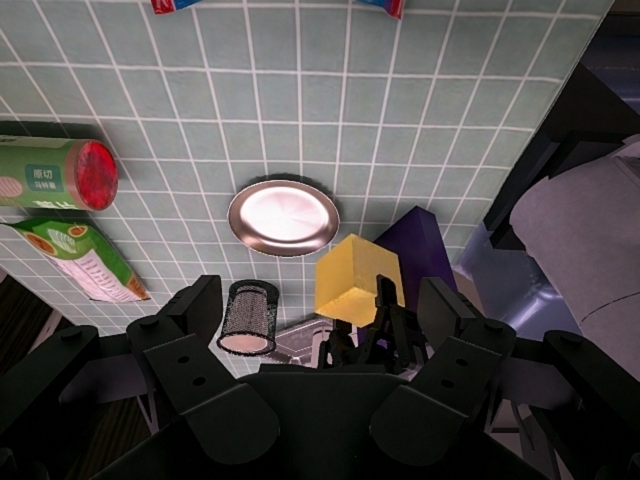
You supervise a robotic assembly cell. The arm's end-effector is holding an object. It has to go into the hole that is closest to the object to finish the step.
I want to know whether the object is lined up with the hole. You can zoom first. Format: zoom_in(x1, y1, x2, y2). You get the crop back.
zoom_in(320, 220, 480, 380)
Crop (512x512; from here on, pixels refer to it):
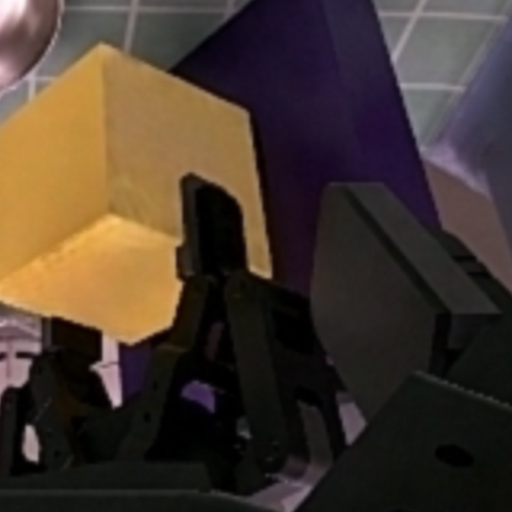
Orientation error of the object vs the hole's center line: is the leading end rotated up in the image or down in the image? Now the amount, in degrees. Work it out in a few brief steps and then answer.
Leading end at [189, 229]
50 mm back along its center line: [86, 186]
If it were straight, that would be at [80, 191]
The difference has a component of 6.8 px up in the image
At about 2.84 px/mm, that's 6.8 / 2.84 = 2.4 mm
Its back end leans asin(2.4 / 50) = 3° that way, so its leading end points down in the image
Final answer: 3° down
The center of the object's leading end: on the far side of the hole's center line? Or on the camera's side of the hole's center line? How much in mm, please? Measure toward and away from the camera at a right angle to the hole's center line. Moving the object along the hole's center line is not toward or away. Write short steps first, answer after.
Leading end at [189, 229], hole at [204, 238]
Gap along the axis ≈ 9.6 mm
Pushed straight in, it lands at [209, 235]
Its miss has a component of 4.6 px towards the camera
Scale that way ≈ 1.66 px/mm
Offset = 4.6 / 1.66 = 2.8 mm
Final answer: 2.8 mm to the camera's side
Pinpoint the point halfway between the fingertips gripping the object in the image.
[133, 229]
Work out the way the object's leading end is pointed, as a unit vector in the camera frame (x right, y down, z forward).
[0.81, 0.37, 0.45]
